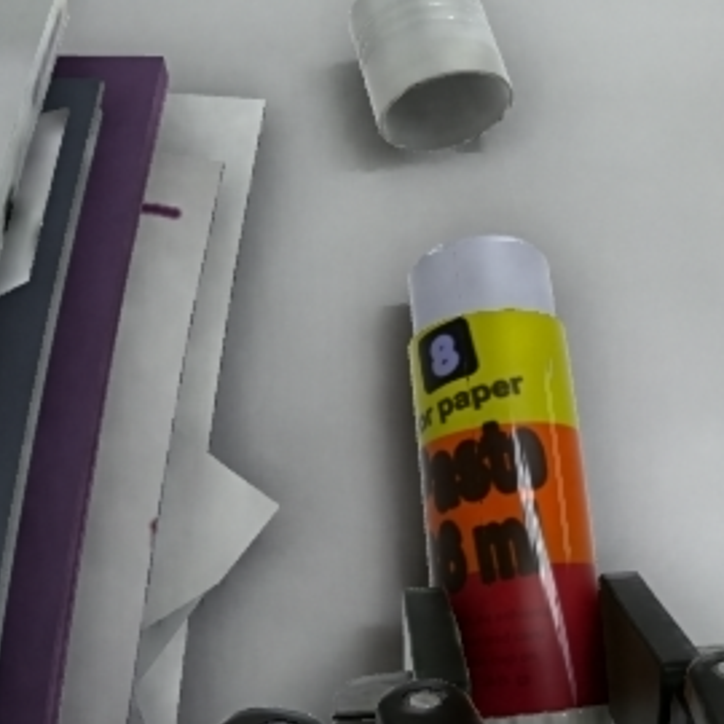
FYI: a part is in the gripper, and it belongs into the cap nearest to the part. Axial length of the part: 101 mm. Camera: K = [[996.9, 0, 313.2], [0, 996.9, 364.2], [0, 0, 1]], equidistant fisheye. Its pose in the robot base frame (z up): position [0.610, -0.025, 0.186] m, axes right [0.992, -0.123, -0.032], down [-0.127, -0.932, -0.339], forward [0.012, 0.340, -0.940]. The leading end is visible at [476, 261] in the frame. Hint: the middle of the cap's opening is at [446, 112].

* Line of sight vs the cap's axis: 58°
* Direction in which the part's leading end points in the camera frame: [-0.06, -0.94, 0.33]
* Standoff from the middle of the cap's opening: 34 mm
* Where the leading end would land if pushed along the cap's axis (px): [432, 116]
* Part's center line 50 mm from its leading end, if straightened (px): [546, 513]

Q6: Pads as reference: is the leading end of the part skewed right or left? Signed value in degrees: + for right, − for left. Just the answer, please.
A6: -1

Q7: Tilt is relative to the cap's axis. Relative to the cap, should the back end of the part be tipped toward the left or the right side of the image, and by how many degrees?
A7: Toward the right side, 8 degrees

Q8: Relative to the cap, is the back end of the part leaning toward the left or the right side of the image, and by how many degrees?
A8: Toward the left side, 8 degrees

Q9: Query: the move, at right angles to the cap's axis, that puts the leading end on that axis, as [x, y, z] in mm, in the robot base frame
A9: [3.0, 0.2, 0.7]

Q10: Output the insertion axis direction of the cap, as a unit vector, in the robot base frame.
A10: [-0.08, 1.00, 0.00]

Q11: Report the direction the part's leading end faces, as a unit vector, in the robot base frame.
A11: [0.06, 1.00, 0.01]
